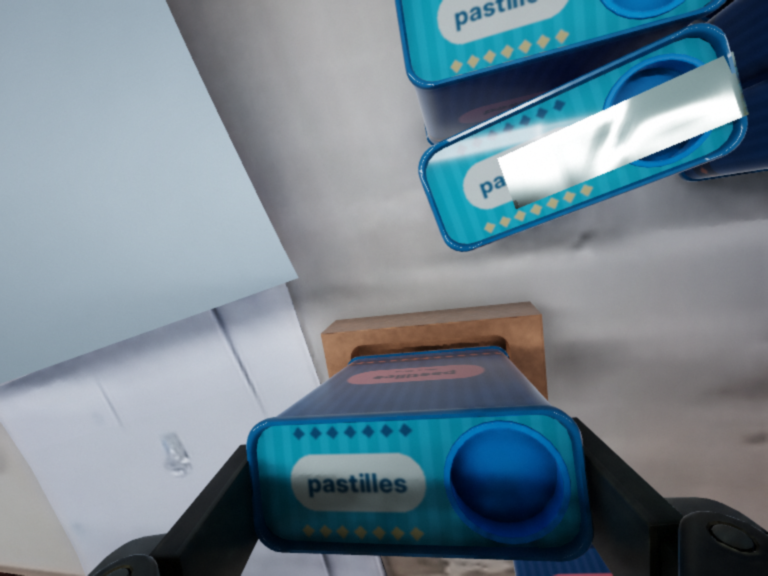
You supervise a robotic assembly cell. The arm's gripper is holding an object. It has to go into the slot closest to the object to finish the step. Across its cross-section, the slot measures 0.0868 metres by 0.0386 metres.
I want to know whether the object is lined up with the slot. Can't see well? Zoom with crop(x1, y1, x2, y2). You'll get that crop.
crop(240, 156, 660, 576)
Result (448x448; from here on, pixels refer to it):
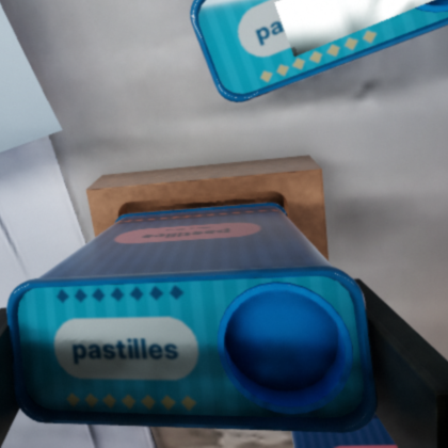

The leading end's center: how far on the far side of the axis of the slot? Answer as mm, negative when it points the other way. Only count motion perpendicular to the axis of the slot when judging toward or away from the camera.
-0.9

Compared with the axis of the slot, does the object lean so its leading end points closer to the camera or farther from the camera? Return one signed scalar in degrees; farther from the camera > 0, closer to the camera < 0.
+12

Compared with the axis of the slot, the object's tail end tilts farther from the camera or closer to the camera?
Closer

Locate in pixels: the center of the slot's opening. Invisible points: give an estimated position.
(201, 232)

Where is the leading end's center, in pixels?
(199, 243)

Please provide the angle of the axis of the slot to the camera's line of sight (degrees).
26

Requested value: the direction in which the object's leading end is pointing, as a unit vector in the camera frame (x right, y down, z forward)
[0.19, 0.02, 0.98]

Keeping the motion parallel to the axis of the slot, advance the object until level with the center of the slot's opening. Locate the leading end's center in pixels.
(201, 230)

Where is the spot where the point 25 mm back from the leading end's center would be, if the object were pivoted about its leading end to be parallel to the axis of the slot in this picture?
(195, 272)
